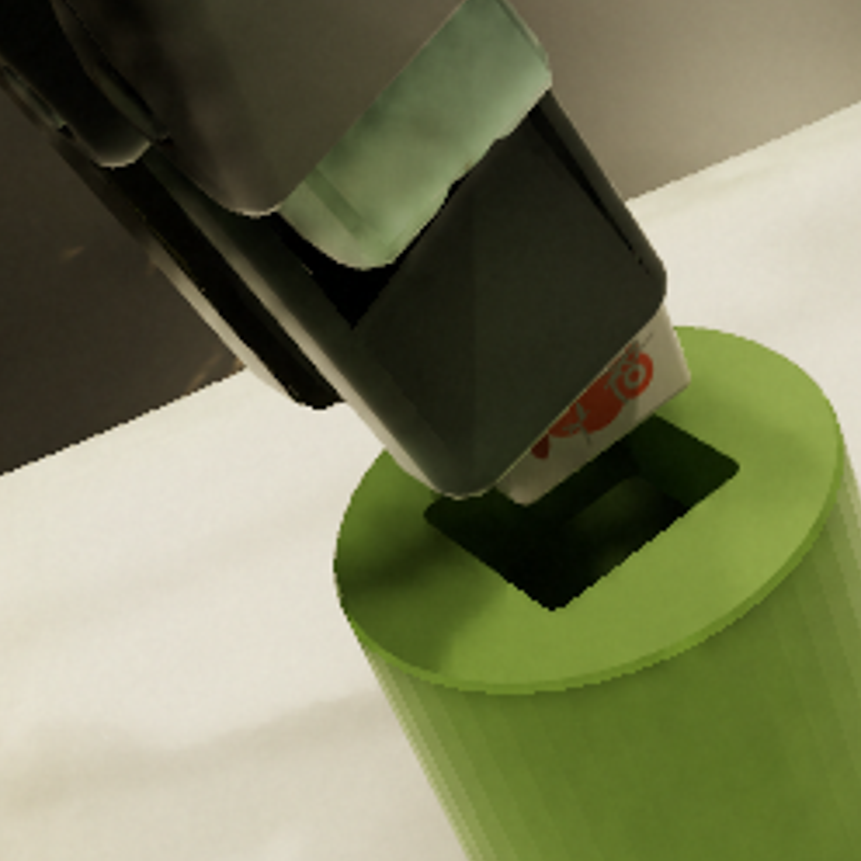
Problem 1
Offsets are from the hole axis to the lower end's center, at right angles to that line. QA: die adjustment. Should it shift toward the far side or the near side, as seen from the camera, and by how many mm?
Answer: Near side, 7 mm
